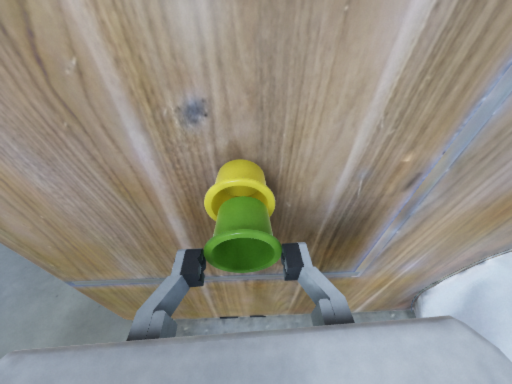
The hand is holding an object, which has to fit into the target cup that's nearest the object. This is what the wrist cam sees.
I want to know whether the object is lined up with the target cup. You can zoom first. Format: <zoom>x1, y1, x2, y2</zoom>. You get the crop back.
<zoom>170, 140, 300, 270</zoom>
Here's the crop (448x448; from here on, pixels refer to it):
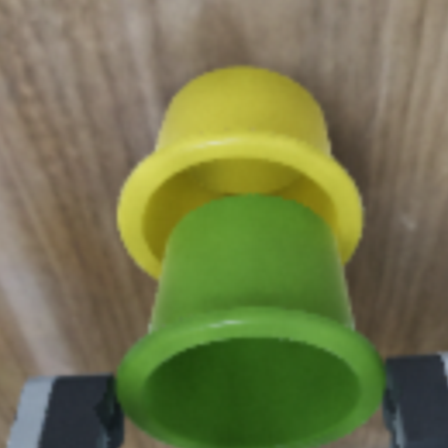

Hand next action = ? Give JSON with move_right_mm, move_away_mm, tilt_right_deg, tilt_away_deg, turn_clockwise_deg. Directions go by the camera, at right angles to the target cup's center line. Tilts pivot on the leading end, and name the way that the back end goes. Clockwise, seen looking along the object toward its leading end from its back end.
{"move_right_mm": -2.6, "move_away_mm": -5.4, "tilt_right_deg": -1, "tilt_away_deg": 0, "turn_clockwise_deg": 0}

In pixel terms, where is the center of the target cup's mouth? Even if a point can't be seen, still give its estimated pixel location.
(241,233)

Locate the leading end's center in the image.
(252,254)

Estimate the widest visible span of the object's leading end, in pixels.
171 px

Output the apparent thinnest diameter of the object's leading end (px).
113 px

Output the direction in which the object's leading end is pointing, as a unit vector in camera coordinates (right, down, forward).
[-0.05, -0.68, 0.73]

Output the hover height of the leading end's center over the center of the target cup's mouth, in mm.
1.5 mm

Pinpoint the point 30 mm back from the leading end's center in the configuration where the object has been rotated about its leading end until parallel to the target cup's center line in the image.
(250,370)

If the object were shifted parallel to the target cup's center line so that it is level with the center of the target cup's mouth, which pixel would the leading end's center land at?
(252,249)
